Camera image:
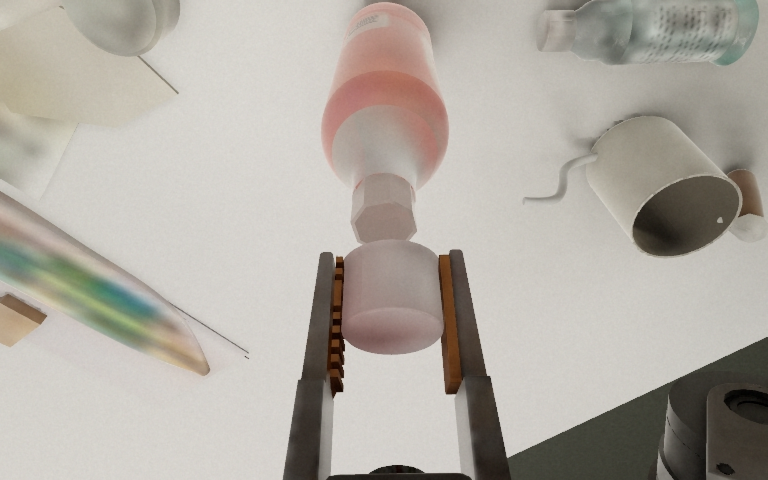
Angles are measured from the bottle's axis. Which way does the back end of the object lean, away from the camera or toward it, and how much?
Away from the camera, 14 degrees.
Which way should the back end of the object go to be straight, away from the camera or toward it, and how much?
Toward the camera, 14 degrees.
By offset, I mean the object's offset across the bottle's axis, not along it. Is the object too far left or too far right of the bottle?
right
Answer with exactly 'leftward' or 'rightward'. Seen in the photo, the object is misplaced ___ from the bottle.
rightward
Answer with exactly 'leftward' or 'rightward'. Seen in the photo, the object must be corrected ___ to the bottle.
leftward
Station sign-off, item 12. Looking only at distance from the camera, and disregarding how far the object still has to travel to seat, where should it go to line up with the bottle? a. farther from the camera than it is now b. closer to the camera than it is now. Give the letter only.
a
